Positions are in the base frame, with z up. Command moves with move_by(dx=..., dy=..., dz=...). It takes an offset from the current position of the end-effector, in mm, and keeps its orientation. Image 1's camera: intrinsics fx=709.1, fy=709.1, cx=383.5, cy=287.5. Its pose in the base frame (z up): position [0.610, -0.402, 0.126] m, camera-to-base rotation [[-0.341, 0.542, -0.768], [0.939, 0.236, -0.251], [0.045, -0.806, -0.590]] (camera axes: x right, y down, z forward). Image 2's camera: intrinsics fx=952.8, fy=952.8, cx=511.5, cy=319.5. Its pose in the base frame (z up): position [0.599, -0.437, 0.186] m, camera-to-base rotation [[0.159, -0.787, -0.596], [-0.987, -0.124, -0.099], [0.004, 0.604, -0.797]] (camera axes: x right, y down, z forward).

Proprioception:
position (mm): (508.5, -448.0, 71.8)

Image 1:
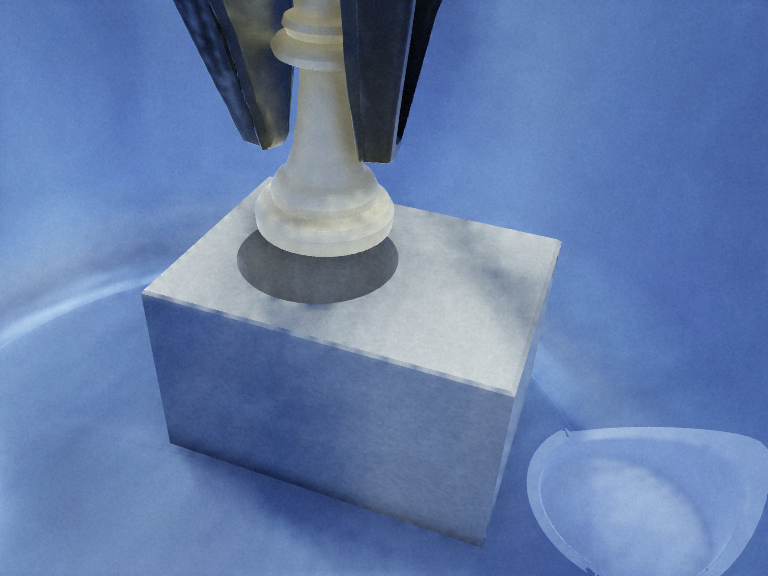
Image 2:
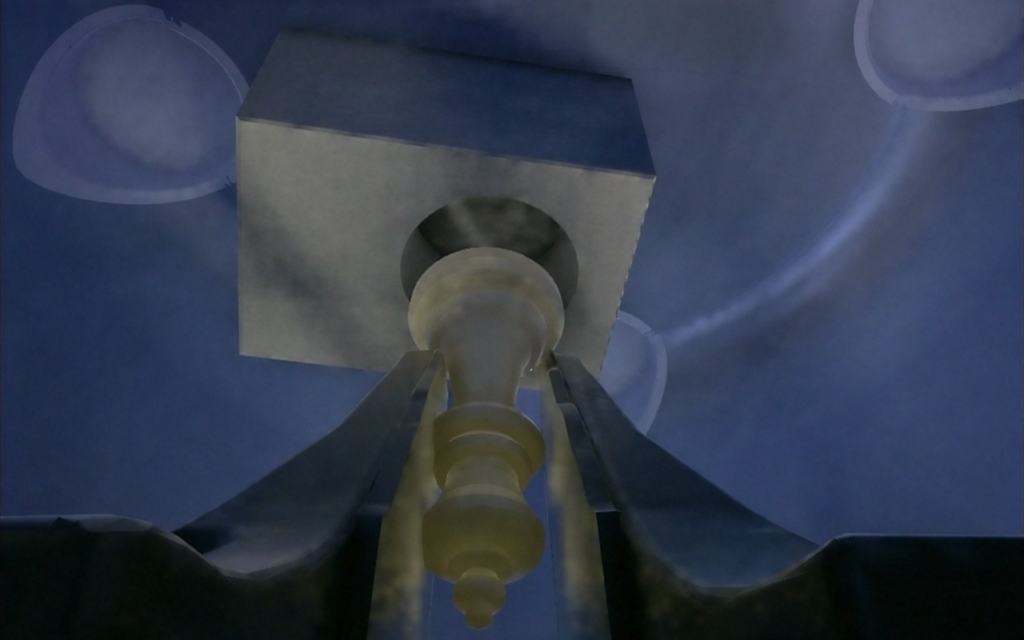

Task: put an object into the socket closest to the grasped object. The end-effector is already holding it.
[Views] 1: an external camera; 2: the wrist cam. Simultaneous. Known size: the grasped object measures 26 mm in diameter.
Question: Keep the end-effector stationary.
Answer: move_by(dx=0.0, dy=0.0, dz=0.0)

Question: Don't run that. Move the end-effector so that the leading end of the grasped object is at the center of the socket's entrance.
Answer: move_by(dx=3.3, dy=0.1, dz=-5.7)
